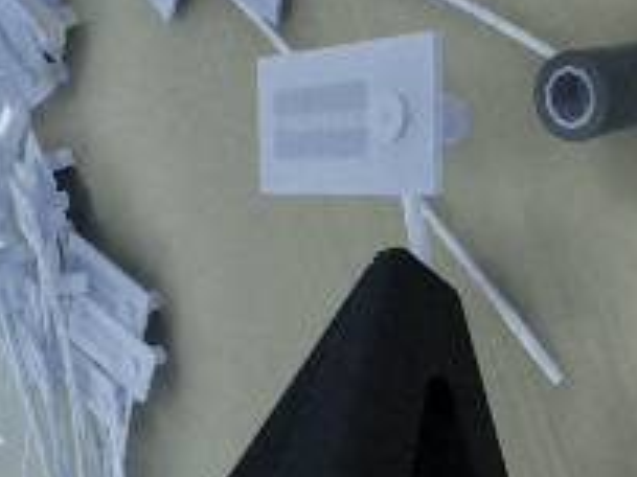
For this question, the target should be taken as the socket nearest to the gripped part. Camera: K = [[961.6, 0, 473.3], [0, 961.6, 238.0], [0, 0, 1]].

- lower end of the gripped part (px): (452, 119)
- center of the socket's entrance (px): (569, 97)
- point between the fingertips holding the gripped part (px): (415, 276)
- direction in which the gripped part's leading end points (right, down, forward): [0.70, -0.05, 0.71]
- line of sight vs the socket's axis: 37°
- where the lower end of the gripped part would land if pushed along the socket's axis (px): (570, 96)
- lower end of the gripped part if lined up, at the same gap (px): (451, 120)
